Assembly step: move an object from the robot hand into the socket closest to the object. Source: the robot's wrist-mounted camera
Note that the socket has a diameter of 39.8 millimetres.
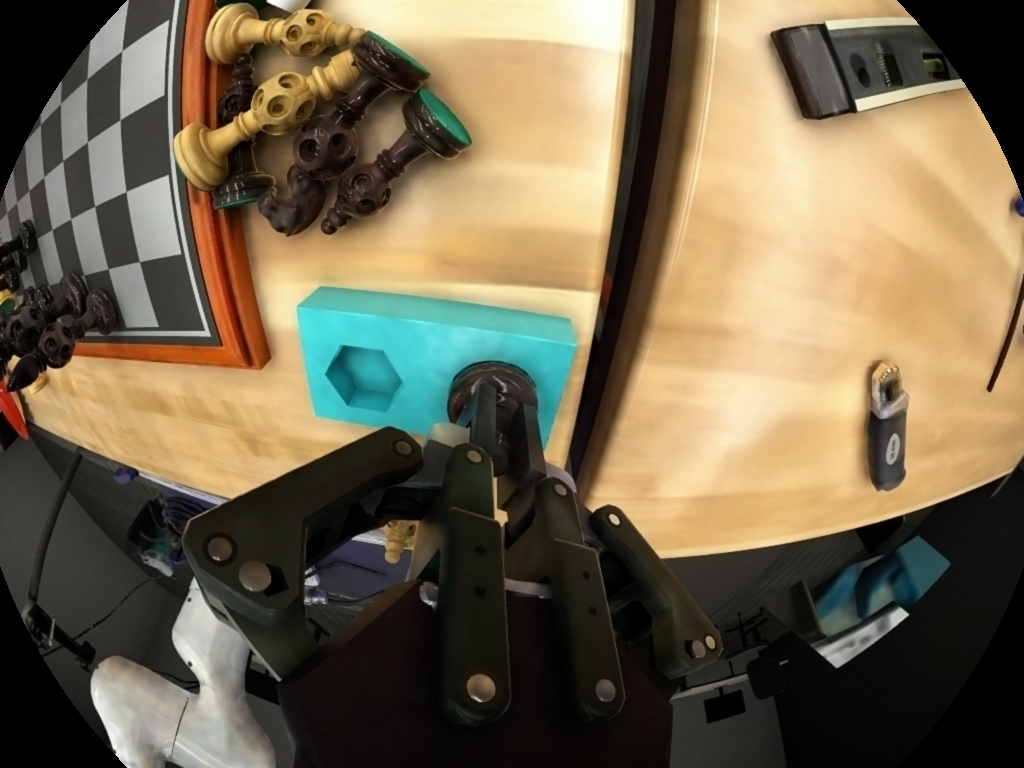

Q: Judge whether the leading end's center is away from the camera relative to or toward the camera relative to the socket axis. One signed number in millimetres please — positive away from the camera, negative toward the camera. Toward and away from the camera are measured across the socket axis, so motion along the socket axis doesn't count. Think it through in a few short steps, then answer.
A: Leading end at [493, 399], socket at [493, 399]
Gap along the axis ≈ 6.8 mm
Pushed straight in, it lands at [493, 389]
Its miss has a component of 9.5 px toward the camera
Scale that way ≈ 1.85 px/mm
Offset = 9.5 / 1.85 = 5.1 mm
Final answer: -5.1
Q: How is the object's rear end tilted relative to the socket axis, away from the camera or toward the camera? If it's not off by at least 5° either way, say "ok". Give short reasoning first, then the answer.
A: Leading end at [493, 399]
10 mm back along its center line: [492, 414]
If it were straight, that would be at [491, 415]
The difference has a component of 1.1 px toward the camera
At about 1.95 px/mm, that's 1.1 / 1.95 = 0.6 mm
Its rear end leans asin(0.6 / 10) = 3° that way, so its leading end points away from the camera
Final answer: ok
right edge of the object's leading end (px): [537, 402]
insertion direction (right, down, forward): [0.02, -0.58, 0.81]
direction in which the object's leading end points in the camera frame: [-0.03, -0.54, 0.84]
